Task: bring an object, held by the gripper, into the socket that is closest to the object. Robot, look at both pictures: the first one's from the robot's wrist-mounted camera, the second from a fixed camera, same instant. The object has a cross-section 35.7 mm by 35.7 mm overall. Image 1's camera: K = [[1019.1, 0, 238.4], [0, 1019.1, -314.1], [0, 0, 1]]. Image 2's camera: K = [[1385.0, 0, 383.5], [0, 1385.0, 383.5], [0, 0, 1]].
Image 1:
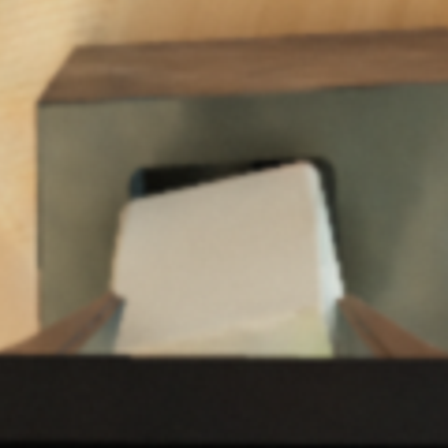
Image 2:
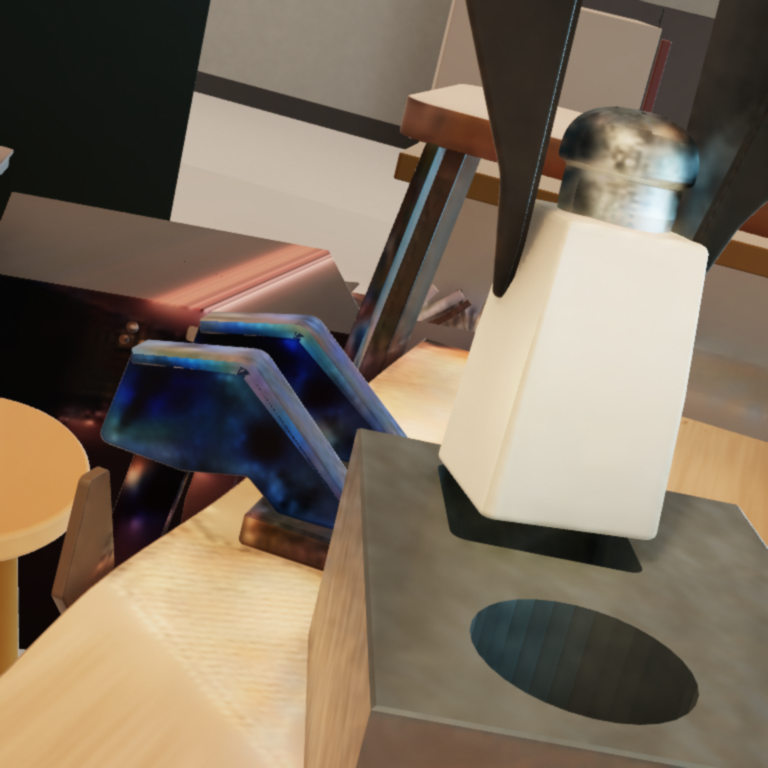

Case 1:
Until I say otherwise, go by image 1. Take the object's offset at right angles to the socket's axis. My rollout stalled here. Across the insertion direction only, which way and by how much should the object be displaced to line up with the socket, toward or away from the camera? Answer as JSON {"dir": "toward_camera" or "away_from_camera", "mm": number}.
{"dir": "toward_camera", "mm": 0.8}
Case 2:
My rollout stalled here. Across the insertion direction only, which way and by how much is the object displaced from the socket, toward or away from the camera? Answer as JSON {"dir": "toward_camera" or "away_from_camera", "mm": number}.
{"dir": "away_from_camera", "mm": 0.8}
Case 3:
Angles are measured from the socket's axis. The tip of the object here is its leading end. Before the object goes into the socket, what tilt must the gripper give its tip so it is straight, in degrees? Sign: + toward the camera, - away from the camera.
+4°
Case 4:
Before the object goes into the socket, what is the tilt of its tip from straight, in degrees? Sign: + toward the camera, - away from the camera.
-4°
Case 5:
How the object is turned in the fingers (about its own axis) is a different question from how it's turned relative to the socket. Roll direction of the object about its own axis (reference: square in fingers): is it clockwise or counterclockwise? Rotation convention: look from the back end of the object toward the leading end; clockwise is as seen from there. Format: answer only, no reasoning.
Counterclockwise
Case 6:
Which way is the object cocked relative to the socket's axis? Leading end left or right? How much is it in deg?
Right, 1 deg
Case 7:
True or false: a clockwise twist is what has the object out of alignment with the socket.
False
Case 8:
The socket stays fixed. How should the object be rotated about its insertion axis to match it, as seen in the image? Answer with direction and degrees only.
clockwise 9 degrees
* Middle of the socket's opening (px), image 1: (236, 272)
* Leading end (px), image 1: (237, 287)
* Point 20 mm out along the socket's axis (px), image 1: (237, 325)
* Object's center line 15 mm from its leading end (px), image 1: (237, 321)
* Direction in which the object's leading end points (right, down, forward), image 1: [0.00, 0.21, 0.98]
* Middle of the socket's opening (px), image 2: (535, 515)
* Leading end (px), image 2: (541, 497)
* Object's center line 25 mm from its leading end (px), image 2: (573, 376)
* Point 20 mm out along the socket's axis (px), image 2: (561, 422)
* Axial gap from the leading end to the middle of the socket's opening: 0.43 cm
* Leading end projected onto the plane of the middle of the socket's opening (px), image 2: (536, 517)
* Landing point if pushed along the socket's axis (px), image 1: (237, 277)
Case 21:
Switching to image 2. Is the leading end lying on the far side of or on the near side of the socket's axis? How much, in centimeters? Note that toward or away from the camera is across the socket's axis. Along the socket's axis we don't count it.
Near side, 0.07 cm
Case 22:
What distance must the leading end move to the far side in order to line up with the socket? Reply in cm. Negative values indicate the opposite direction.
0.07
